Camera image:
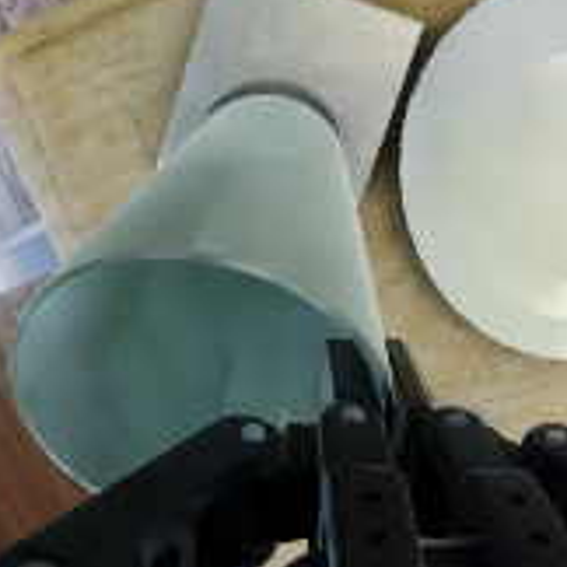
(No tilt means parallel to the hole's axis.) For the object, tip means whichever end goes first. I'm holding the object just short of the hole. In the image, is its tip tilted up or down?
Up

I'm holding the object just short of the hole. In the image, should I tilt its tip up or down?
Down

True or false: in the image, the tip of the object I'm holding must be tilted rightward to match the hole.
False

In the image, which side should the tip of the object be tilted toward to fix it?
Left
